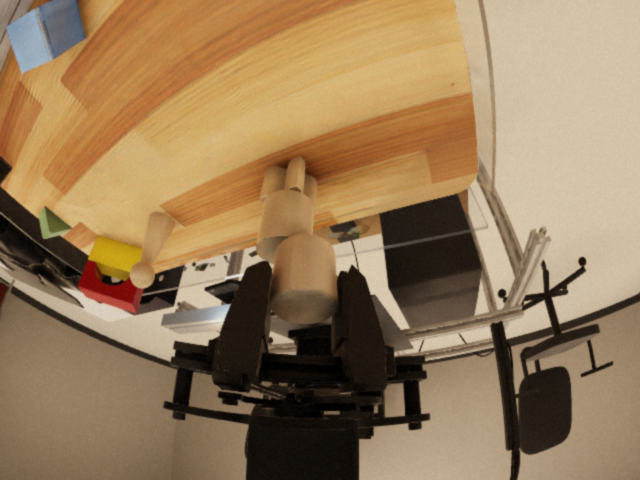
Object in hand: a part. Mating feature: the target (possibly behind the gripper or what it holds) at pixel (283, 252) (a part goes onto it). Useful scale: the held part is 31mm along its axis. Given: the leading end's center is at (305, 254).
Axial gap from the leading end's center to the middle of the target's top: 3.6 mm
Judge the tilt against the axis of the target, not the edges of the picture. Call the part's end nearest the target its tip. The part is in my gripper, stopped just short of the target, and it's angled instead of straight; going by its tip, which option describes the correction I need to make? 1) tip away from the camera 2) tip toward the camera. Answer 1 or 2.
2
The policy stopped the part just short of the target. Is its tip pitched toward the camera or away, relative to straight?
Its tip is pitched away from the camera.
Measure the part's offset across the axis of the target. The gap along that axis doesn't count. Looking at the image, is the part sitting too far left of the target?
No
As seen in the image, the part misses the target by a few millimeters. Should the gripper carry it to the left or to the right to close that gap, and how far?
To the left, 10.8 mm
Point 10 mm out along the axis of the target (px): (281, 269)
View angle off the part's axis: 47°
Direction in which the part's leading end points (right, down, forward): [0.00, -0.70, 0.72]
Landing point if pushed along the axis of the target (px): (305, 248)
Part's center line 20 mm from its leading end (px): (304, 288)
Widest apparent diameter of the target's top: 57 px
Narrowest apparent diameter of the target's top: 30 px
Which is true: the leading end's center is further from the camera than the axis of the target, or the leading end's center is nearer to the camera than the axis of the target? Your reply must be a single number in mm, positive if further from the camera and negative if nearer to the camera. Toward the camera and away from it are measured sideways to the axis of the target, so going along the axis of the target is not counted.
-5.3
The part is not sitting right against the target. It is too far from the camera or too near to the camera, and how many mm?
Too near to the camera, by 5.3 mm.
